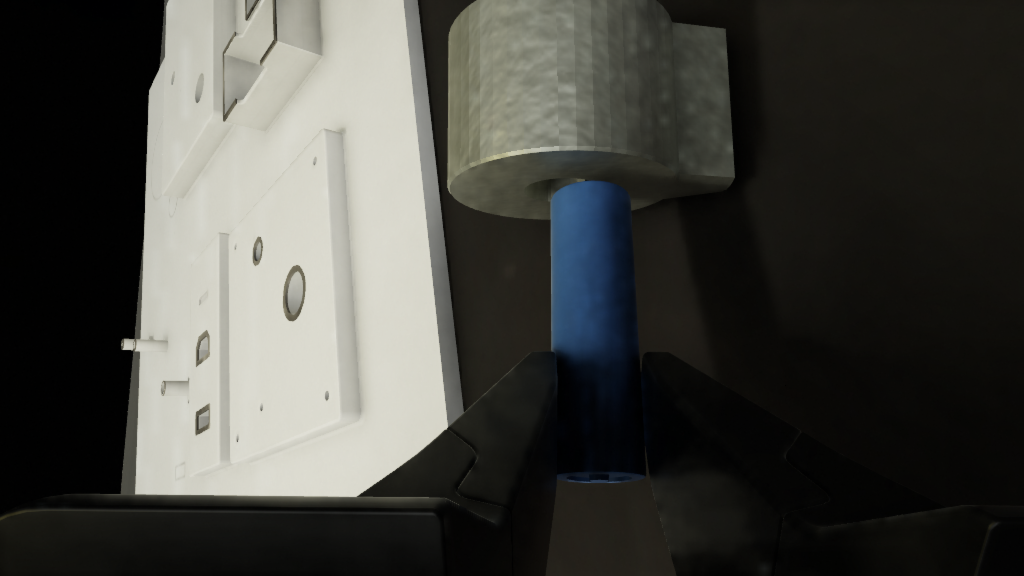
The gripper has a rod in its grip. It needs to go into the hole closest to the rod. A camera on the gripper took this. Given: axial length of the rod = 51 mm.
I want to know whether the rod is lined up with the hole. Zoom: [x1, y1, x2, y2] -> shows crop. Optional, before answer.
[430, 116, 890, 576]
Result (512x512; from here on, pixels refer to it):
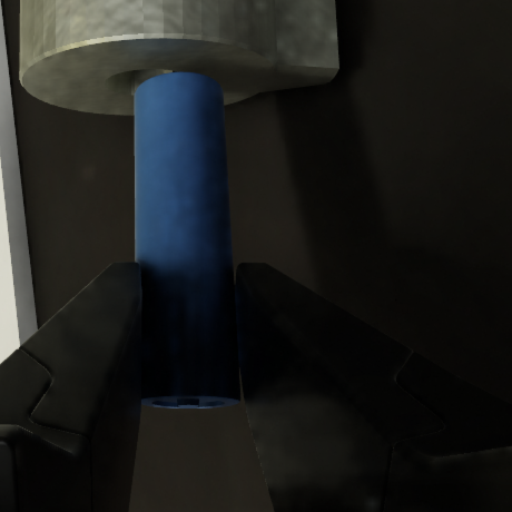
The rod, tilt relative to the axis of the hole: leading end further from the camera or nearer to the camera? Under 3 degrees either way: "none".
further
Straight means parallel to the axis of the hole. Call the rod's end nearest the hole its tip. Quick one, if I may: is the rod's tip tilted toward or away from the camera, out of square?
Away
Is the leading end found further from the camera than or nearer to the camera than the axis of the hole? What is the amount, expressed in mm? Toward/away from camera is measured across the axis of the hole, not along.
nearer, 7.4 mm
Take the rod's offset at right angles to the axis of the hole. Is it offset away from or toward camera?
Toward
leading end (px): (178, 89)
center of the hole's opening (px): (147, 83)
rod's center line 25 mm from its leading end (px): (182, 233)
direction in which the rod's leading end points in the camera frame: [0.01, -0.93, 0.37]
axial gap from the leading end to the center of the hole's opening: 3.5 mm
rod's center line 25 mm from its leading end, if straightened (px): (182, 240)
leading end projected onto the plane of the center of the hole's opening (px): (177, 68)
